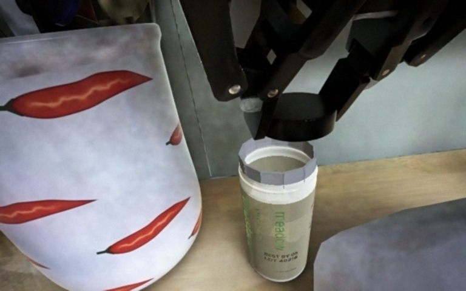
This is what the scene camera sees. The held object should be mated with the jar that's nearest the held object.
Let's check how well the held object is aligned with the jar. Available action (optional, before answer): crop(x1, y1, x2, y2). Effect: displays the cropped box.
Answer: crop(190, 40, 360, 210)
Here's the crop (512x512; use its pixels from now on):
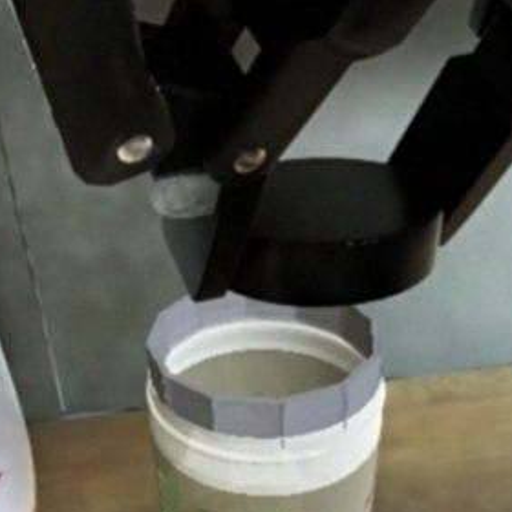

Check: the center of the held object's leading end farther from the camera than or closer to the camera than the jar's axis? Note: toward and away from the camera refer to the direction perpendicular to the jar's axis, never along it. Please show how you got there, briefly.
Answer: Leading end at (311,250), jar at (260,331)
Gap along the axis ≈ 4.1 mm
Pushed straight on, it lands at (311,266)
Its miss has a component of 64.4 px farther from the camera
Scale that way ≈ 2.36 px/mm
Offset = 64.4 / 2.36 = 27.3 mm
Answer: Farther

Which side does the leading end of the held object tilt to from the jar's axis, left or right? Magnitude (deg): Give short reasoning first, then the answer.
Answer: Leading end at (311,250)
10 mm back along its center line: (313,207)
If it were straight, that would be at (312,207)
The difference has a component of 1.0 px right
At about 4.86 px/mm, that's 1.0 / 4.86 = 0.2 mm
Its rear end leans asin(0.2 / 10) = 1° that way, so its leading end points left
Answer: 1° left

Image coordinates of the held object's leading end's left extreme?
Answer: (197,250)

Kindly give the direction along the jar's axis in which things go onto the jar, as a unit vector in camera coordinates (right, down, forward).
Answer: [0.12, 0.85, 0.51]

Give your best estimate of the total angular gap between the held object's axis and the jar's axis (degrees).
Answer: 1
